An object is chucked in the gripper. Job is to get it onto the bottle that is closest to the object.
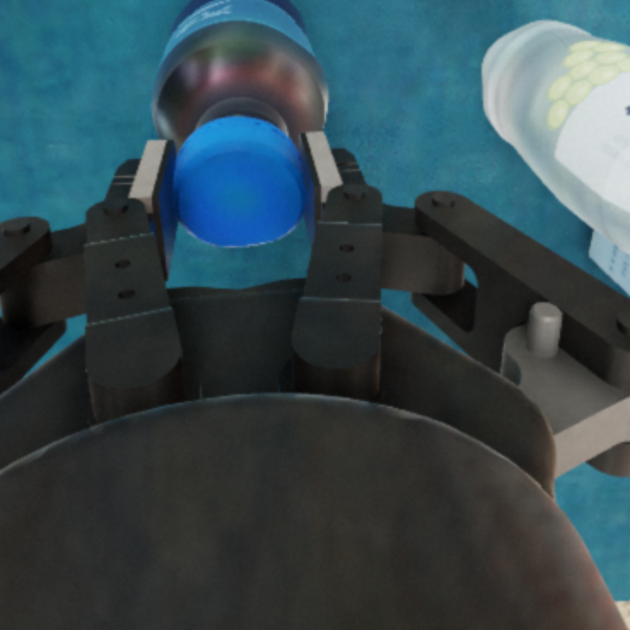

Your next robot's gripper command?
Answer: Tilt the object's back end 7° to the near side, pivoting on its leading end. Shift the object 2 mm to the far side. Then guide it straight on.
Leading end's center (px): (239, 172)
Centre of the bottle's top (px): (241, 157)
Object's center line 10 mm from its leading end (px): (239, 192)
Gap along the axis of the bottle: 15 mm
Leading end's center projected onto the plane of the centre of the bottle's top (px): (239, 151)
